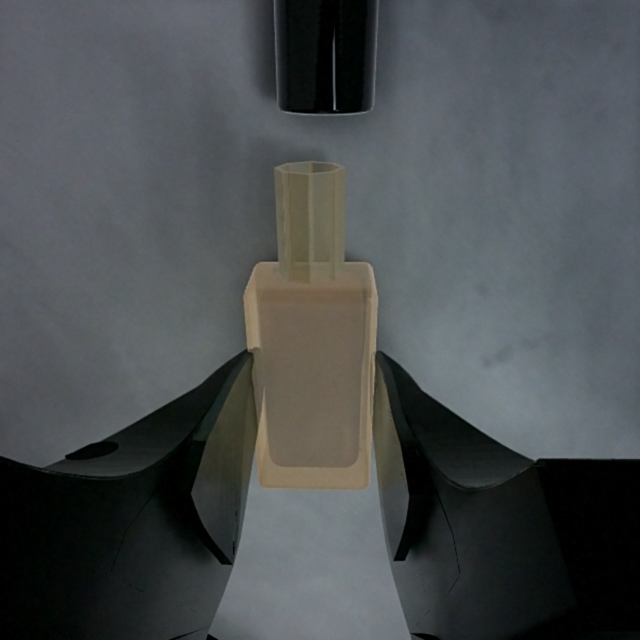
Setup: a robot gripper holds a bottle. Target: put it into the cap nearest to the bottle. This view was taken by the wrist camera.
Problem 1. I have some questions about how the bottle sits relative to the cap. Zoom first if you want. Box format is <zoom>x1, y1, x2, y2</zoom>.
<zoom>140, 30, 500, 390</zoom>
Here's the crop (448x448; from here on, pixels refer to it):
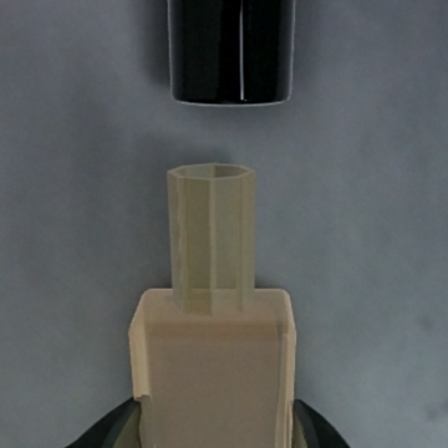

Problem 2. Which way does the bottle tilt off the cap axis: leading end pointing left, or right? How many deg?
1° left

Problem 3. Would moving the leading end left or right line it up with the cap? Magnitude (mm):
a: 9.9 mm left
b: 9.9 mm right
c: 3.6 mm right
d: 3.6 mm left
c

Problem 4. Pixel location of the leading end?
(211, 171)

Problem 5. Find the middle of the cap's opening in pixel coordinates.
(230, 100)

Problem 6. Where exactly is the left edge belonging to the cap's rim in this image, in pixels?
(180, 100)

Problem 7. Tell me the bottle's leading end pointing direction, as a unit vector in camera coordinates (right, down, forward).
[-0.01, -0.89, -0.45]

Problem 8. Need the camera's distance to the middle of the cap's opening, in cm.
12.6 cm

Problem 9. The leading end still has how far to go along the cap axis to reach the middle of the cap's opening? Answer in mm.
12.5 mm

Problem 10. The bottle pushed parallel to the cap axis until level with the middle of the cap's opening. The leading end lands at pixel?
(210, 100)

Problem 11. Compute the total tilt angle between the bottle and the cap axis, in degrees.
1
